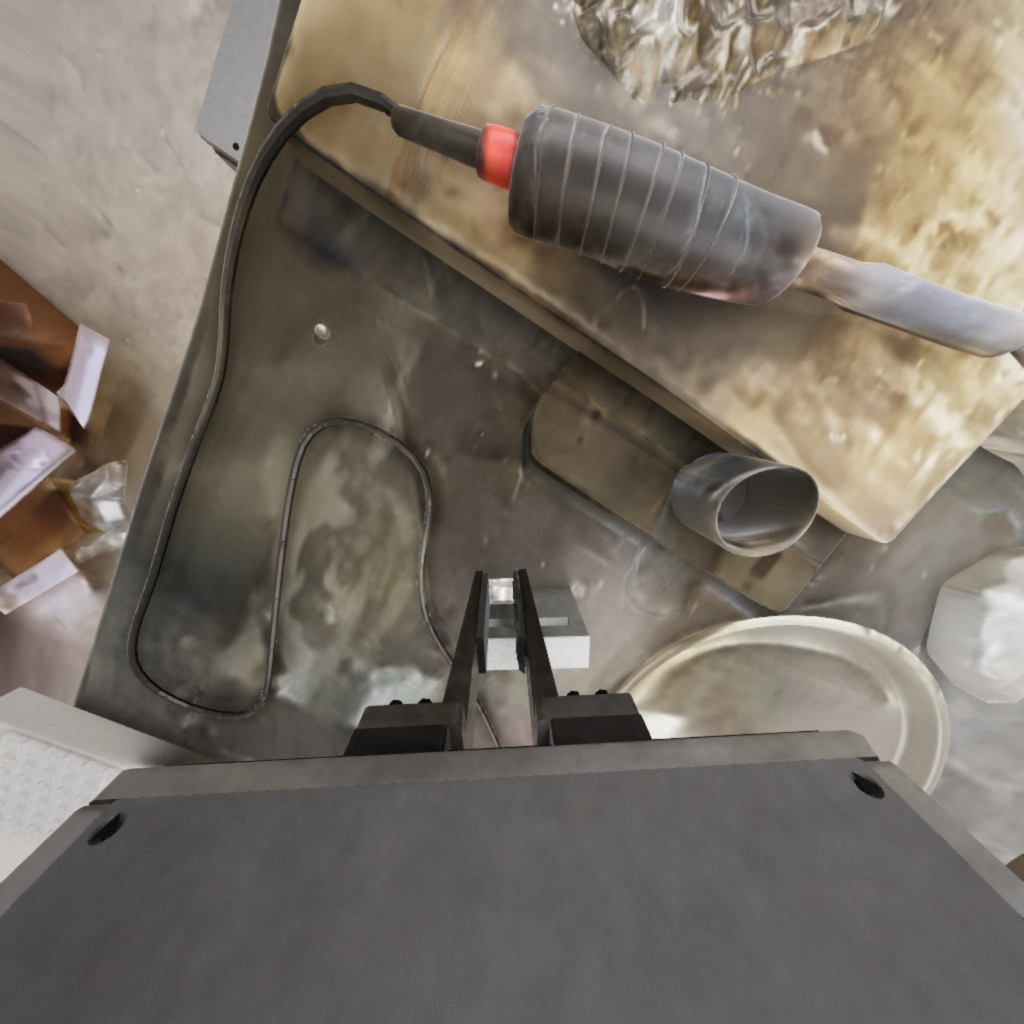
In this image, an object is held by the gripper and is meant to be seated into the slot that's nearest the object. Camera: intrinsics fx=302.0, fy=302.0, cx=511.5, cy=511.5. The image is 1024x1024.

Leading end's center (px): (502, 603)
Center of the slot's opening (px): (499, 622)
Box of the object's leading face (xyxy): [487, 601, 516, 604]
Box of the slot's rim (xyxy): [482, 618, 516, 627]
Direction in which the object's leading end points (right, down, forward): [0.04, 0.99, -0.11]
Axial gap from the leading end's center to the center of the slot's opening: 14.0 mm
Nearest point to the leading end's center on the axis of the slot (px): (498, 600)
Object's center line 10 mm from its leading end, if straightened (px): (501, 586)
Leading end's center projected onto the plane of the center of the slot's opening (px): (502, 626)
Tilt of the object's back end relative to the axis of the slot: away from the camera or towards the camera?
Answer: Away
